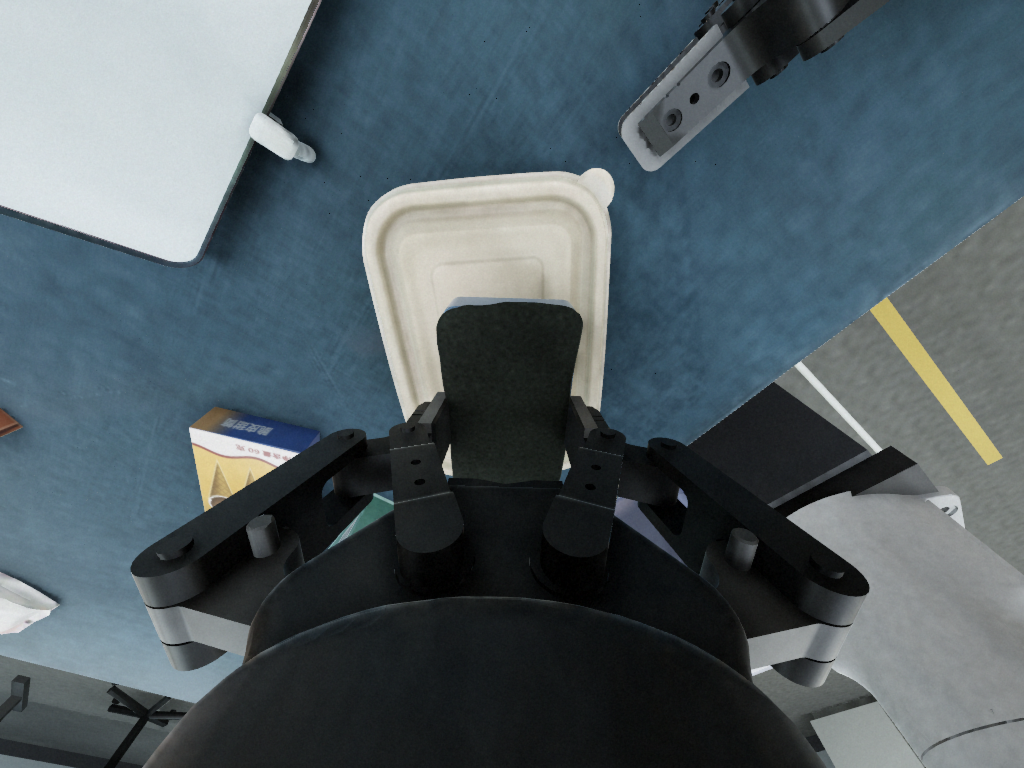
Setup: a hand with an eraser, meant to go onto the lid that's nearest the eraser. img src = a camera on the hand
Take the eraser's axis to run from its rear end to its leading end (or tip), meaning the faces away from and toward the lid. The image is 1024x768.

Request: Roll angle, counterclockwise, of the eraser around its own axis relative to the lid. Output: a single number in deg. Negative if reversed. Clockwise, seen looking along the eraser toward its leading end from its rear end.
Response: -5
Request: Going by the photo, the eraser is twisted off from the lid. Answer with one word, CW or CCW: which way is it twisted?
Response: CW
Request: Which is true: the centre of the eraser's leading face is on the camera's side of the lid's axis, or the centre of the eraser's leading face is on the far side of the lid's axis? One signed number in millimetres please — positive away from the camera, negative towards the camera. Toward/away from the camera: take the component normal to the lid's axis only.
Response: 5.1
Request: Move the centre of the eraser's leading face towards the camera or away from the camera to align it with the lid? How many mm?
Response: Towards, 5.1 mm
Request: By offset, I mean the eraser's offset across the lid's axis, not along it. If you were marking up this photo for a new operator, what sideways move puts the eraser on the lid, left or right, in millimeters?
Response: Left, 9.2 mm
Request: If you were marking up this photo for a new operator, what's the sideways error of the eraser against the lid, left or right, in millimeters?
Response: Right, 9.2 mm
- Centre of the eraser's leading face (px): (508, 403)
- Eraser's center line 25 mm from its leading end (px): (508, 434)
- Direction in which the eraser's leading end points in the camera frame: [0.00, -0.50, 0.87]
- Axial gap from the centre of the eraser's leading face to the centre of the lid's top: 30.7 mm
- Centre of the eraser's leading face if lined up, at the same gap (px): (491, 392)
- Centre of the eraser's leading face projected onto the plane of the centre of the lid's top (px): (510, 374)
